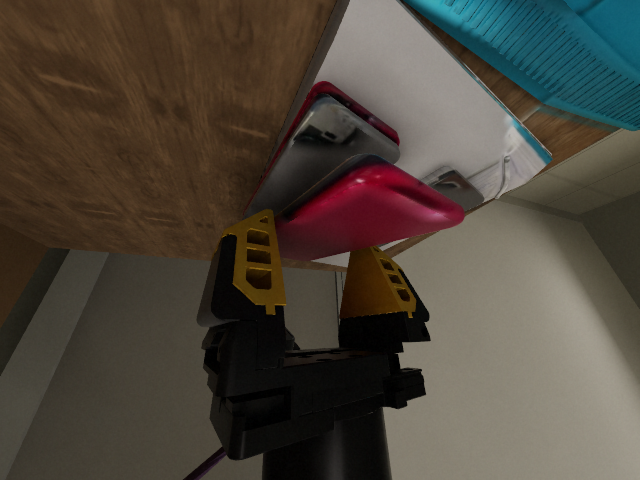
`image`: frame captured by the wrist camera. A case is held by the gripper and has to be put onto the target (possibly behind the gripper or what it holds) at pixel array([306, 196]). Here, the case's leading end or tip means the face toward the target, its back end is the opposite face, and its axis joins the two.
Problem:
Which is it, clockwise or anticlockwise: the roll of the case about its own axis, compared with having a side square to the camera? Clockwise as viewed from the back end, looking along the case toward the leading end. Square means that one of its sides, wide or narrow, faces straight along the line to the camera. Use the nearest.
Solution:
clockwise
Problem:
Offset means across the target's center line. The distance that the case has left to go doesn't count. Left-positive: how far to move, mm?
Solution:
9.5 mm
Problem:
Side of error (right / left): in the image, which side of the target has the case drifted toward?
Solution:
Right
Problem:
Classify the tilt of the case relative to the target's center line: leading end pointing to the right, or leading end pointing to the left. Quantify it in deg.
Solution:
right, 4.9°
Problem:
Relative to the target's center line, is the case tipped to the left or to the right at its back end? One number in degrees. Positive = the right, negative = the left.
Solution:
-4.9
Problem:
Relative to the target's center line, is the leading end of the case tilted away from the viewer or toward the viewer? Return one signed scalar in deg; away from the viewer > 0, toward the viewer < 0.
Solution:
-9.8
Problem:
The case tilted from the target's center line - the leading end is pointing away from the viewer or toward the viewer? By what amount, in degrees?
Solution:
toward, 9.8°
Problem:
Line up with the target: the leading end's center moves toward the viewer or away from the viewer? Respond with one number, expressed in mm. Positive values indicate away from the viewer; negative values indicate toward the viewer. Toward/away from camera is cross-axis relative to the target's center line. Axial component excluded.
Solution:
12.2
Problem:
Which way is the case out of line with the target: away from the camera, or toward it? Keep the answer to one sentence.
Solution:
It is out of line toward the camera.
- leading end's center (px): (319, 229)
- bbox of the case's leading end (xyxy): [241, 142, 468, 254]
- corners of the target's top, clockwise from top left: (319, 97), (405, 156), (301, 238), (241, 223)
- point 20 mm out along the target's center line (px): (306, 217)
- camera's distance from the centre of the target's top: 17.5 cm
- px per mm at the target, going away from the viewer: 0.8
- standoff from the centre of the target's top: 37.5 mm
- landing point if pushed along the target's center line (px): (318, 186)
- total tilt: 10.9°
